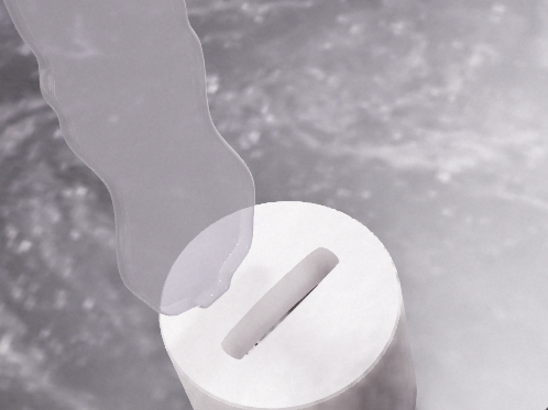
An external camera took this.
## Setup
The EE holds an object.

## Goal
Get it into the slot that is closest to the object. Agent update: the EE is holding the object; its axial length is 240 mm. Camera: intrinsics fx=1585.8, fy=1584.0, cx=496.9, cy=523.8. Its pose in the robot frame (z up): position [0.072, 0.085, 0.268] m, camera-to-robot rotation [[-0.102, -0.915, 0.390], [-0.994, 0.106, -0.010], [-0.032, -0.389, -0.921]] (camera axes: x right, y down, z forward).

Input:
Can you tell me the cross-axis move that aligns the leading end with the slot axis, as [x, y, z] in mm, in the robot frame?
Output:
[-1.1, -10.9, 0.0]
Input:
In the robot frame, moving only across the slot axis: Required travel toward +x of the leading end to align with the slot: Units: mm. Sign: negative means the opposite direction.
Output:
-1.1
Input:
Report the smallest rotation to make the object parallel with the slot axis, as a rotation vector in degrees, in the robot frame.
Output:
[4, -11, 0]
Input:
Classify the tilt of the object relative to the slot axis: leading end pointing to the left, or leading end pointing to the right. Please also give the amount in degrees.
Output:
right, 1.3°
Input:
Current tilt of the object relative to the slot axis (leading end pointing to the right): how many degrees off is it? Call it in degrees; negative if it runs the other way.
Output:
1.3
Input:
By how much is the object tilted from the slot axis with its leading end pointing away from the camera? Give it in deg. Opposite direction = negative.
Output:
-11.2
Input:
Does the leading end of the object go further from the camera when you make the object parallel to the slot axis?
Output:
yes
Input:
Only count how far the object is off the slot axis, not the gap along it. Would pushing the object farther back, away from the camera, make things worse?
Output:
Yes
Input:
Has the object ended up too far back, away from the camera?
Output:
Yes
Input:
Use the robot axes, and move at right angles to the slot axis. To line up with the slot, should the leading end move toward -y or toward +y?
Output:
-y
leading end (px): (214, 298)
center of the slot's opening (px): (279, 301)
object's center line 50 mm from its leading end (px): (121, 70)
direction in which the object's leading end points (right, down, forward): [0.12, 0.54, 0.83]
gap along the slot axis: 1.2 mm
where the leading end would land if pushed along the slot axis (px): (216, 302)
